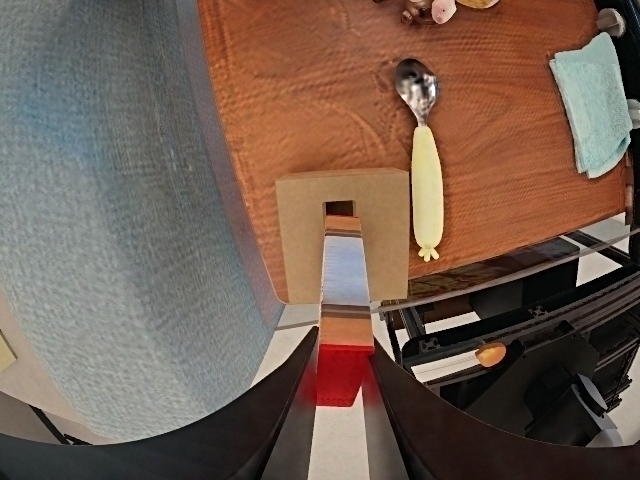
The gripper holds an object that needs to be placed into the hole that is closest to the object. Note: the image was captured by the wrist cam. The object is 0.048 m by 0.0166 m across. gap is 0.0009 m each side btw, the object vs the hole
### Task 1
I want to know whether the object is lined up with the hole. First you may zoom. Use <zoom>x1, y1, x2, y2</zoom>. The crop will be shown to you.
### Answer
<zoom>180, 170, 450, 440</zoom>
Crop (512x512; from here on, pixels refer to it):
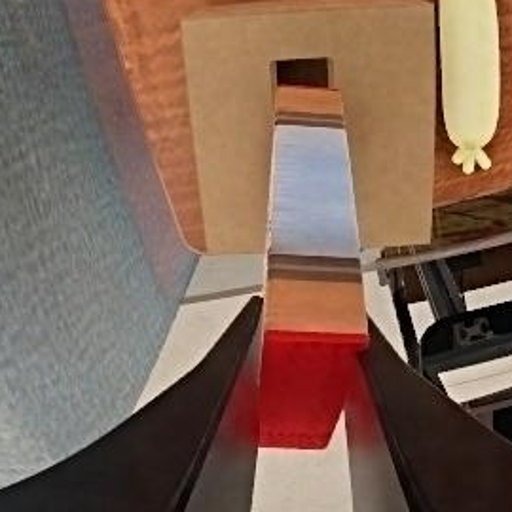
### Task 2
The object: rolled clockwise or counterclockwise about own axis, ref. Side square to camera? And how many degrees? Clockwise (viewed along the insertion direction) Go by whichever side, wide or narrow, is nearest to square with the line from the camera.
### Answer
Clockwise, 6°
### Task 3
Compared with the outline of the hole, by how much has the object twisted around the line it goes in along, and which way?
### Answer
Clockwise, 8°.
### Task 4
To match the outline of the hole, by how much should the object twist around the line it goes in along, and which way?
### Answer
Anticlockwise, 8°.
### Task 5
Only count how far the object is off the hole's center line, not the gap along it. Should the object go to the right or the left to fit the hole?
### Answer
It should go to the right.
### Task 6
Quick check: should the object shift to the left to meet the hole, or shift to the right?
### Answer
It should shift to the right.
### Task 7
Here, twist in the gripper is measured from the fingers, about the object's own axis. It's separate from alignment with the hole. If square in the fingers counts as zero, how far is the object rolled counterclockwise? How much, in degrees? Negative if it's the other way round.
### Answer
-6
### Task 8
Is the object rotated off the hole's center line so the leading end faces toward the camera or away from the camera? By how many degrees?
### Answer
Toward, 19°
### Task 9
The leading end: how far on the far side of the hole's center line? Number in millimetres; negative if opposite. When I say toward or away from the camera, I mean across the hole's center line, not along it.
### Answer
1.6
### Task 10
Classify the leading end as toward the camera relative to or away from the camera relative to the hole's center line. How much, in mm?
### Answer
Away, 1.6 mm
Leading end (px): (300, 157)
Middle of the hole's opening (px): (306, 141)
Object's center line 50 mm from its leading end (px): (301, 302)
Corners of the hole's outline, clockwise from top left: (269, 60), (333, 56), (339, 214), (280, 217)
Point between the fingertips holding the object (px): (299, 306)
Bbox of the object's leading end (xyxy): [266, 82, 341, 219]
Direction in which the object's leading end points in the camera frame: [0.04, -0.59, 0.81]
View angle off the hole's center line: 18°
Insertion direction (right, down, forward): [0.06, -0.30, 0.95]
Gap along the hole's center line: 9.9 mm
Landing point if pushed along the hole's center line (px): (300, 146)
